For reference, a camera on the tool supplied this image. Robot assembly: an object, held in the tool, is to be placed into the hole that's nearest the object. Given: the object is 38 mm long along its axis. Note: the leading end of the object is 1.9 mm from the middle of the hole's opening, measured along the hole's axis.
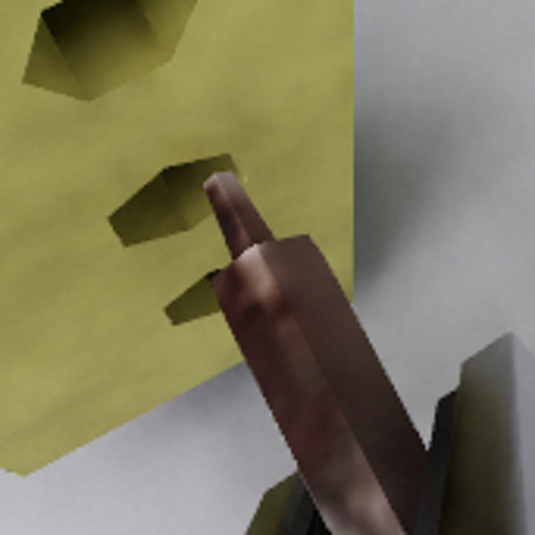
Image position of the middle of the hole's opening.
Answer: [179, 200]
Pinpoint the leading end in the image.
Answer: [218, 181]
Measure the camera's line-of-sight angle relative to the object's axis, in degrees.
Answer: 61
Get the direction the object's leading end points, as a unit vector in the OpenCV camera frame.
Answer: [-0.44, -0.86, 0.25]
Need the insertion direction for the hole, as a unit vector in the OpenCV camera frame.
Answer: [-0.48, -0.86, 0.17]
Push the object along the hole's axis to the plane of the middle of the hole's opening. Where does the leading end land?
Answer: [205, 158]
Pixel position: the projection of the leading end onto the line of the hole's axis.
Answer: [191, 223]
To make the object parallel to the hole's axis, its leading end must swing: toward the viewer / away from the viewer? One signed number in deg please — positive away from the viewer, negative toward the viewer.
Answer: -5
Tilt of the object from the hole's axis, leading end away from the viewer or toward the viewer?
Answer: Away
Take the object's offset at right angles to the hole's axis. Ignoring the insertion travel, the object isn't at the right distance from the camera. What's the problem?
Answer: It's too close to the camera.
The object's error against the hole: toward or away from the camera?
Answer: Toward
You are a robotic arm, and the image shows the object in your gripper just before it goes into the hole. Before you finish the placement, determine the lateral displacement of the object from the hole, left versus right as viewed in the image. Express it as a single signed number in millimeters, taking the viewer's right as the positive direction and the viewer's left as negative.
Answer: +3.0 mm
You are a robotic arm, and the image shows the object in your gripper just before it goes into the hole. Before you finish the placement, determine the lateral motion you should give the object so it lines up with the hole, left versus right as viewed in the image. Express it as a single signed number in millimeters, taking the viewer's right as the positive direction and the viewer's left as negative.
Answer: -3.0 mm
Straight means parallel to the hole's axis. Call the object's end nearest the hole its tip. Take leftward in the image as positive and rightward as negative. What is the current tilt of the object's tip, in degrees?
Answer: -2°
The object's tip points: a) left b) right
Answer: b
